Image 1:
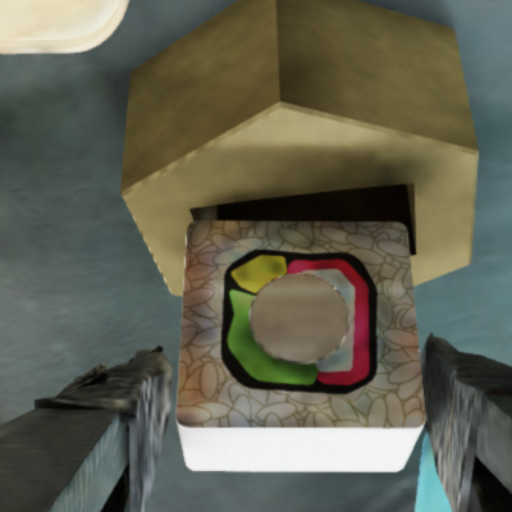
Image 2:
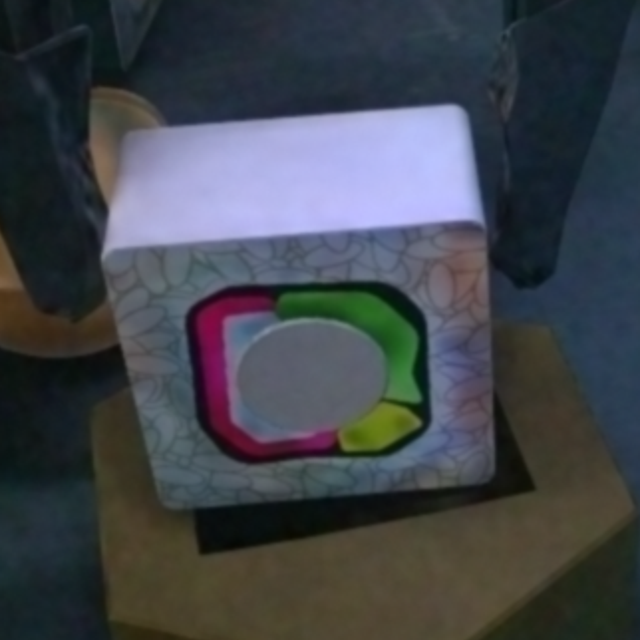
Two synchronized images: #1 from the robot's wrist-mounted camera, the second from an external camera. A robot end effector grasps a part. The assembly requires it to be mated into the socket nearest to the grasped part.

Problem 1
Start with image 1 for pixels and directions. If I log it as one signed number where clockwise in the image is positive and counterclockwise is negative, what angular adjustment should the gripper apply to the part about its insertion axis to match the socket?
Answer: -10°
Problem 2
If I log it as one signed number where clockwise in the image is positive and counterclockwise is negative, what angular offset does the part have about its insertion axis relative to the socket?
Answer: 10°
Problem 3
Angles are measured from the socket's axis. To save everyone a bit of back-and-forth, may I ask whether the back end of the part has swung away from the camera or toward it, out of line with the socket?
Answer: Away
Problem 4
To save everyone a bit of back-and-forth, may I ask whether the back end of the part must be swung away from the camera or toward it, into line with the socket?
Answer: Toward
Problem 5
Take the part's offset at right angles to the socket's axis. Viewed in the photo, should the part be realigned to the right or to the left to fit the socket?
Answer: Right
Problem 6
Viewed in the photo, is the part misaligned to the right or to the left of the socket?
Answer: Left
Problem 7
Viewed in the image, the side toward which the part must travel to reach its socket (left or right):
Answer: Right
